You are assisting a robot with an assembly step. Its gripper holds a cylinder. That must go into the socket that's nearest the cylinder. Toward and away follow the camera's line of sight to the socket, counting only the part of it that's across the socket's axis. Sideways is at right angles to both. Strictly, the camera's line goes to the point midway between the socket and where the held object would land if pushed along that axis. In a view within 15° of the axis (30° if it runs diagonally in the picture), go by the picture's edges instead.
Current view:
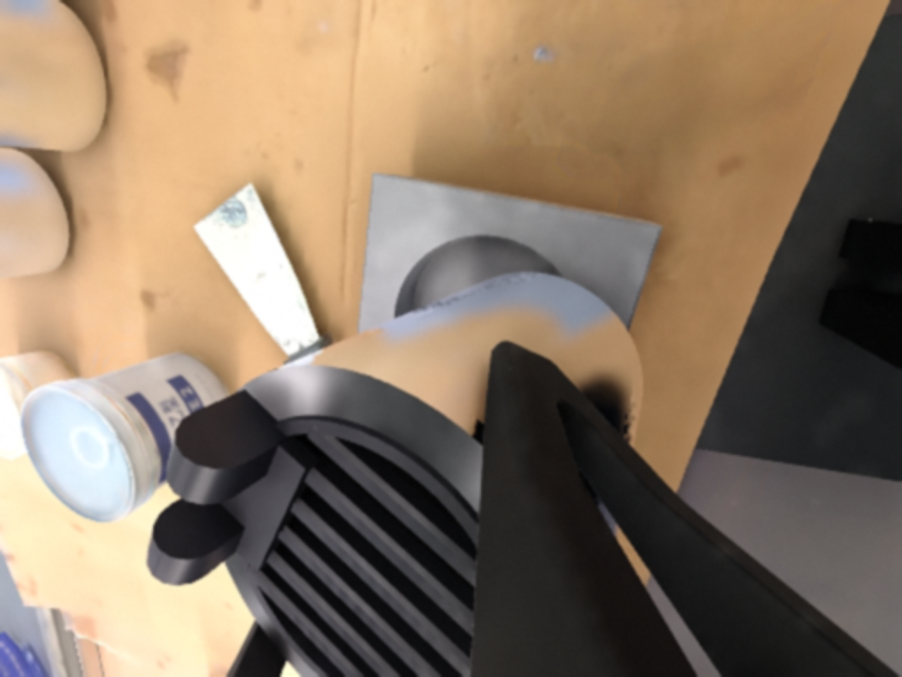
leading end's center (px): (528, 377)
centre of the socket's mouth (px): (482, 333)
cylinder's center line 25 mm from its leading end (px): (507, 402)
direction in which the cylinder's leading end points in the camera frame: [0.44, -0.27, 0.86]
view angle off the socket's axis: 21.2°
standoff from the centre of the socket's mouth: 19 mm
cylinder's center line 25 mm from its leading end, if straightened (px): (518, 405)
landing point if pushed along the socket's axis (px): (533, 361)
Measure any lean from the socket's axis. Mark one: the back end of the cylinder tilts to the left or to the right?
left
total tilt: 9.4°
